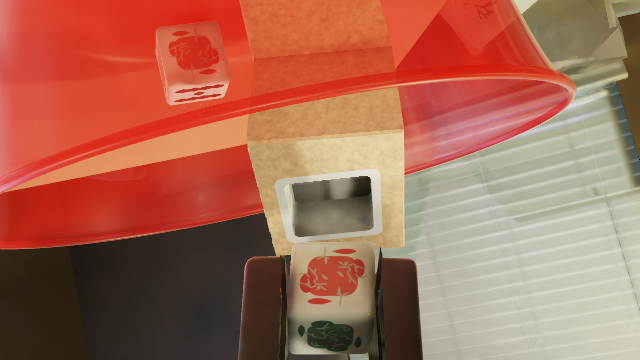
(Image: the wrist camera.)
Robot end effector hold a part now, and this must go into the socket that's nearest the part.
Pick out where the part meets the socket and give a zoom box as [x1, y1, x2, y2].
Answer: [130, 70, 420, 360]
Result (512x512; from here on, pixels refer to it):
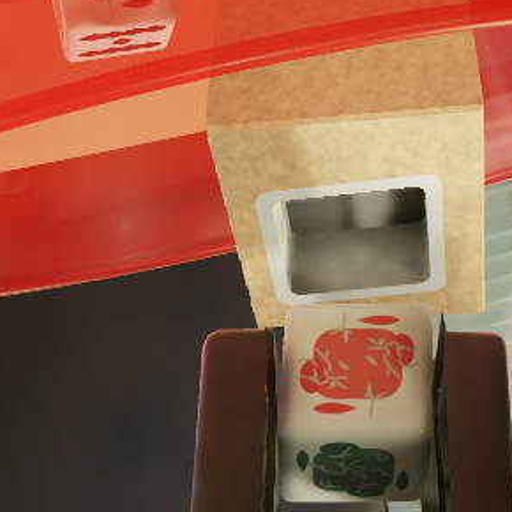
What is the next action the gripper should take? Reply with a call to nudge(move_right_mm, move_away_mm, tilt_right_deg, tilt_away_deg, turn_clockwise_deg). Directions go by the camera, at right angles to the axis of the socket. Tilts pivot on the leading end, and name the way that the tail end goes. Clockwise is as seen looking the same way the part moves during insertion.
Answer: nudge(0.0, -5.6, 1, -1, -7)
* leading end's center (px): x=357, y=341
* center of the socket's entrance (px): x=354, y=244
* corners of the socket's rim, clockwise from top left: x=269, y=198, x=425, y=186, x=431, y=285, x=290, y=295
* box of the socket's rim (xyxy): [269, 186, 431, 295]
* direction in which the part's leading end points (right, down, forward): [0.01, -0.75, 0.66]
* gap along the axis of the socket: 9.6 mm
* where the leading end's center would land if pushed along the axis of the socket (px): x=355, y=274
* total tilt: 2°
